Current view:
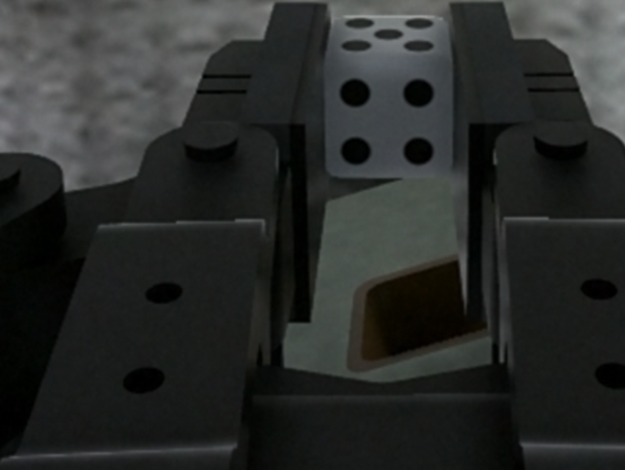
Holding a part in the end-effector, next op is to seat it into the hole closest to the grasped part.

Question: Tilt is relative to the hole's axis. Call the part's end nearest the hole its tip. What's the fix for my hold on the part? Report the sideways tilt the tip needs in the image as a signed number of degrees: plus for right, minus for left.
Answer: 17°
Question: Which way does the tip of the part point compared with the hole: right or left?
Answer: Left
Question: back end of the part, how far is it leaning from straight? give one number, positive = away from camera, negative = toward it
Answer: -8°
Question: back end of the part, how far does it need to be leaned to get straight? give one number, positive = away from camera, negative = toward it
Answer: +8°
